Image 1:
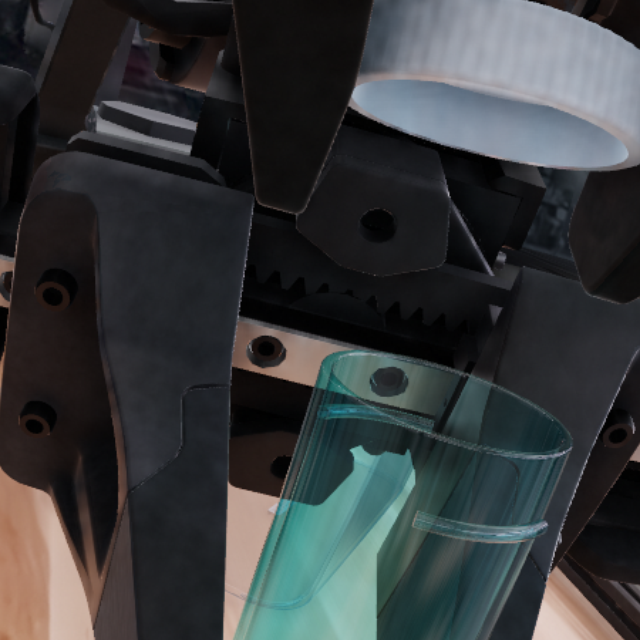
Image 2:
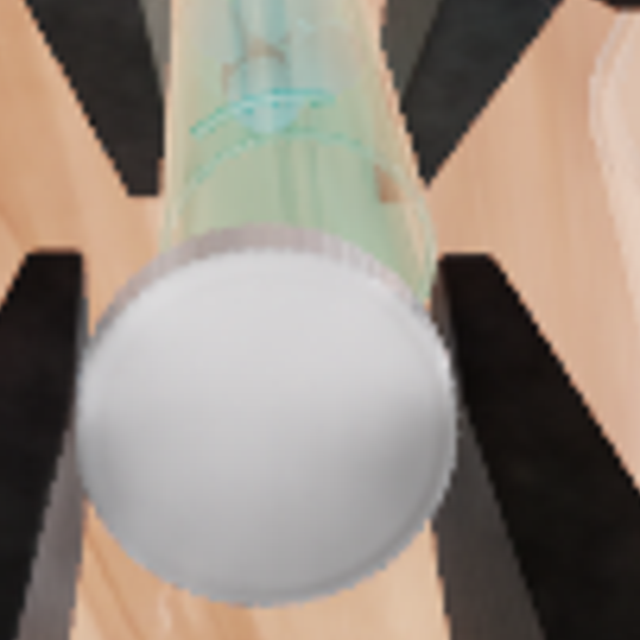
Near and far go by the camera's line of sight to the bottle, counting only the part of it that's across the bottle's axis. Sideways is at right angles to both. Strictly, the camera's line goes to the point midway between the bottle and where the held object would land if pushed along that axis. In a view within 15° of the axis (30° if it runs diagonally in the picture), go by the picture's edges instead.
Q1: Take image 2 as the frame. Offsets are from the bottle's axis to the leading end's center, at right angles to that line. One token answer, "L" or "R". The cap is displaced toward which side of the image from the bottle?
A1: L
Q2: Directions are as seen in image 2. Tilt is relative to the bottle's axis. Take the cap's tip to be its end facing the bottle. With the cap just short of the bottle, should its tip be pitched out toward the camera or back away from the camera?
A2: Out toward the camera
